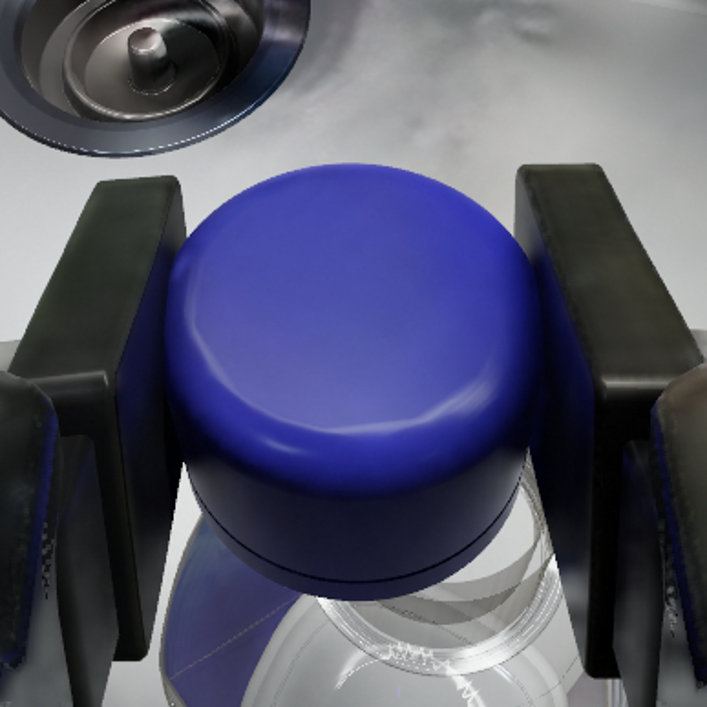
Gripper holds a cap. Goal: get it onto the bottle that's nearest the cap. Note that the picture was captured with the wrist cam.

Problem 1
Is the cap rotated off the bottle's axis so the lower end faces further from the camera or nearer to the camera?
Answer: nearer

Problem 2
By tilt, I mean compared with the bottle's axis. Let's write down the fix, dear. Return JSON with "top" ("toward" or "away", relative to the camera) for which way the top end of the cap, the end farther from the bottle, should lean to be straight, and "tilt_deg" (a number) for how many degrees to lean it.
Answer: {"top": "toward", "tilt_deg": 8}

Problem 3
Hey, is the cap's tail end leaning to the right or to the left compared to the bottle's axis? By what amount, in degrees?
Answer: 0°

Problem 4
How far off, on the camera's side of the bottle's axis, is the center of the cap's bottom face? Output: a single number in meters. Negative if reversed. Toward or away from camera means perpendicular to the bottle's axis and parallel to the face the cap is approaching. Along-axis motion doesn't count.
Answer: 0.0030

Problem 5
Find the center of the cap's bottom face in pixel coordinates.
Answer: (351, 437)

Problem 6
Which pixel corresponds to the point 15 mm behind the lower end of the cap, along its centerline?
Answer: (348, 345)

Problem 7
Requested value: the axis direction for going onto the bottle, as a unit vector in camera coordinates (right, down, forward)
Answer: [0.11, 0.54, 0.83]

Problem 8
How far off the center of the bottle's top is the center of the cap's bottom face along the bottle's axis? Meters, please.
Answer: 0.0155 m

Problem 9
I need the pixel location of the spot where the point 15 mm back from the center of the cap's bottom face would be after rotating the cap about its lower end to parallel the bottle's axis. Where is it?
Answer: (347, 367)

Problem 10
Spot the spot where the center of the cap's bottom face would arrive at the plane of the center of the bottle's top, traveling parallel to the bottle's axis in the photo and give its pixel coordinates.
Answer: (355, 495)
